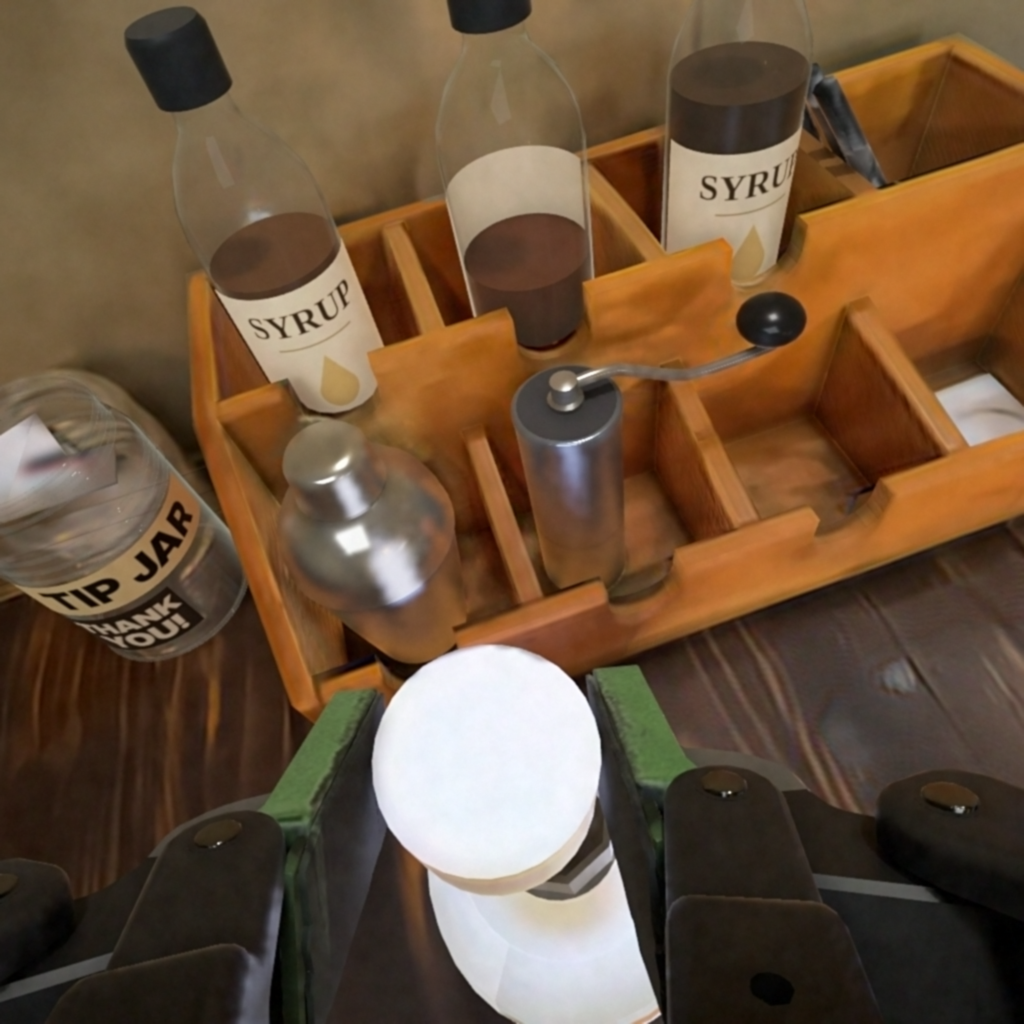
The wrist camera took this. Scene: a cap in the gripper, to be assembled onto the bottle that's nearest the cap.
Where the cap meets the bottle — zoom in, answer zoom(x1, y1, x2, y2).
zoom(300, 674, 650, 1024)
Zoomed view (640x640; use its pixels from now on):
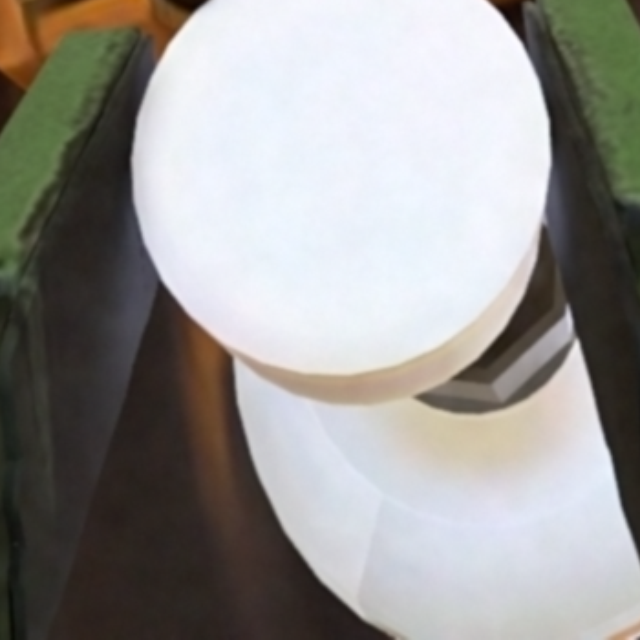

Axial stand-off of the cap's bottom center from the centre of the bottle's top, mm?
Hard to tell when looking along the axis: about 20 to 36 mm. A side view would settle it.

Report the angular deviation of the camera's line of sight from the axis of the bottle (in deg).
13 degrees

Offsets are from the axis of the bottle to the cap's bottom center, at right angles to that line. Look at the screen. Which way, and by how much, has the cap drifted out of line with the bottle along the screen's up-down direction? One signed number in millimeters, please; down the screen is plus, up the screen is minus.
+1.6 mm

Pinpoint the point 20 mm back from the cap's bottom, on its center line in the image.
(337, 133)

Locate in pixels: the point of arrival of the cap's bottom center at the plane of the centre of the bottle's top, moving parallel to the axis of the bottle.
(404, 267)

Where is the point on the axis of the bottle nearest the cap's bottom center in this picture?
(416, 178)

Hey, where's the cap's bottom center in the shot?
(358, 199)

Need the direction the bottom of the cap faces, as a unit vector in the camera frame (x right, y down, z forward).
[0.06, 0.58, 0.81]

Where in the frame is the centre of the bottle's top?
(452, 249)

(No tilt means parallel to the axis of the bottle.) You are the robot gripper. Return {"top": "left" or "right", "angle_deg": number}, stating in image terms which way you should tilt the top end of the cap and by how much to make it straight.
{"top": "left", "angle_deg": 5}

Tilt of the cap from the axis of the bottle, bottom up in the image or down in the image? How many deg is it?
down, 1 degree

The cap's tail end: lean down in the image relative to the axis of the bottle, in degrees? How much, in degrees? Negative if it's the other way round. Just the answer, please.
-1

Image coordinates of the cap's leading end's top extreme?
(361, 24)
